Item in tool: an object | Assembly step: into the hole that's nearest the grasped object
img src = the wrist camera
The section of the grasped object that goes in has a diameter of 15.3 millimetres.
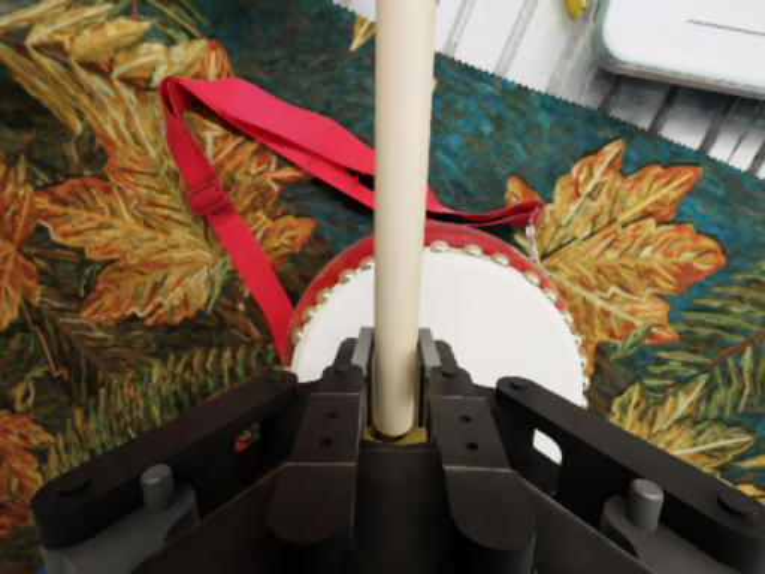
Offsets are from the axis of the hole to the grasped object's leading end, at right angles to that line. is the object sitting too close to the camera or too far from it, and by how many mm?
too close to the camera, 4 mm
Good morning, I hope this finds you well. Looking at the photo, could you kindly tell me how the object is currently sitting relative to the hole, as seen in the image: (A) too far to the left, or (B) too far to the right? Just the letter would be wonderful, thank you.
B
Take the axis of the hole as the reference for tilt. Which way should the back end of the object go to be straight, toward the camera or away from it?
Toward the camera, by 13°.
